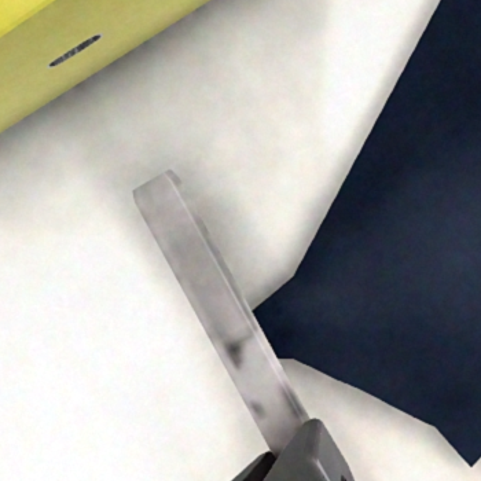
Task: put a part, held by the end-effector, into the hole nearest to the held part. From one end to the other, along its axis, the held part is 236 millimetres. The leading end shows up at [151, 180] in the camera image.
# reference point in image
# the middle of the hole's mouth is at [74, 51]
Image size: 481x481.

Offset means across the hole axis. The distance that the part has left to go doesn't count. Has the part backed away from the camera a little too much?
No

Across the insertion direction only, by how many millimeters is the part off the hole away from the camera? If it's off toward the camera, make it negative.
-3 mm

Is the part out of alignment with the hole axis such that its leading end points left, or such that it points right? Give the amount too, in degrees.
right, 1°

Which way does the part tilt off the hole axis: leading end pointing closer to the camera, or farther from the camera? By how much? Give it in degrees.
farther, 5°

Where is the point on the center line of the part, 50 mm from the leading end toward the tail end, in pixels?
[260, 381]

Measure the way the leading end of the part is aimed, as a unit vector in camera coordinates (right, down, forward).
[-0.47, -0.88, -0.04]

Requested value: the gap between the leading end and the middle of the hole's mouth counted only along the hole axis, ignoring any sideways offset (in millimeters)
32 mm

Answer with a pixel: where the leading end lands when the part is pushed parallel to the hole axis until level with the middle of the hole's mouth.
[74, 46]
